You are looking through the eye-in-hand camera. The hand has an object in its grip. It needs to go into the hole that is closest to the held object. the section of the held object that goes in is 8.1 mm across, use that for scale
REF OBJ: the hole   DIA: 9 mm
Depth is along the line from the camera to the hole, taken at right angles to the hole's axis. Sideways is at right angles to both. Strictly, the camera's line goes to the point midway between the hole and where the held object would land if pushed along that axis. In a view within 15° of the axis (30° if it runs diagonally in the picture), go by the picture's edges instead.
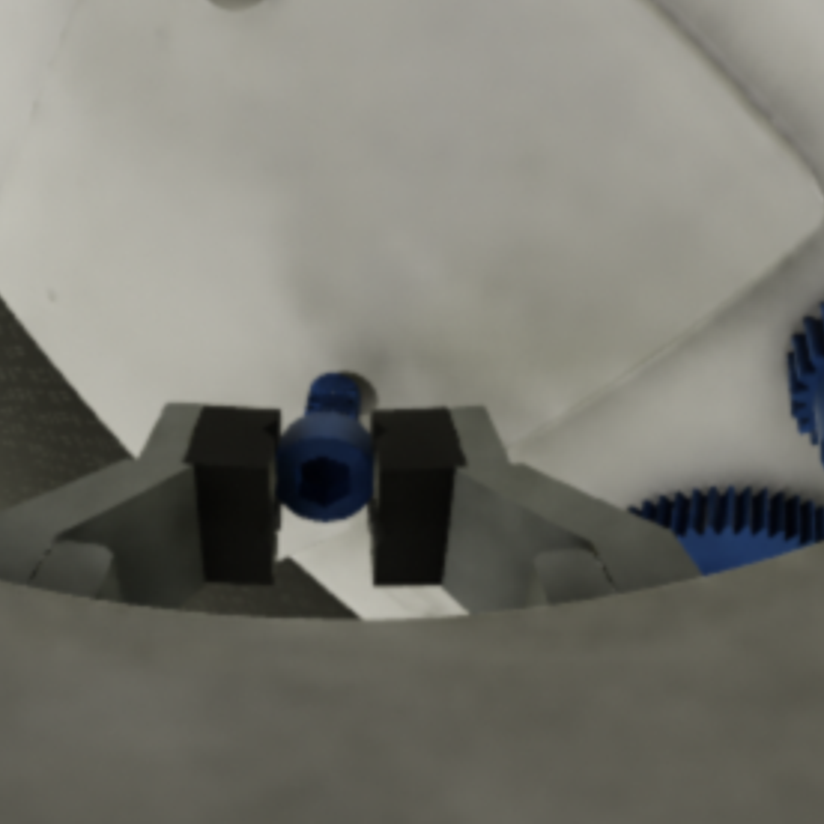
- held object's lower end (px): (334, 394)
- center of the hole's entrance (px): (352, 394)
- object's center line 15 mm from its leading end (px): (329, 435)
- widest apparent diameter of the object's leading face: 51 px
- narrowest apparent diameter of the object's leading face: 45 px
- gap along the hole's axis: 5.4 mm
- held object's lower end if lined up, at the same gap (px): (337, 412)
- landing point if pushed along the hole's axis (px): (350, 376)
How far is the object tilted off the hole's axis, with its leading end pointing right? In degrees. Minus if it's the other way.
-13
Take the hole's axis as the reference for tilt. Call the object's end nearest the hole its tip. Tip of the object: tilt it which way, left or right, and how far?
13° to the right
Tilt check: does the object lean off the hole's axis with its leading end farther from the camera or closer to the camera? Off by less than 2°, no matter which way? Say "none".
farther
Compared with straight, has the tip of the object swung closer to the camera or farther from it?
farther
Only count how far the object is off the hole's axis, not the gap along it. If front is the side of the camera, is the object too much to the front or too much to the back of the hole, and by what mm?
Too much to the front, 3.1 mm.
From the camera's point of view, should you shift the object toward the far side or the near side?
The far side
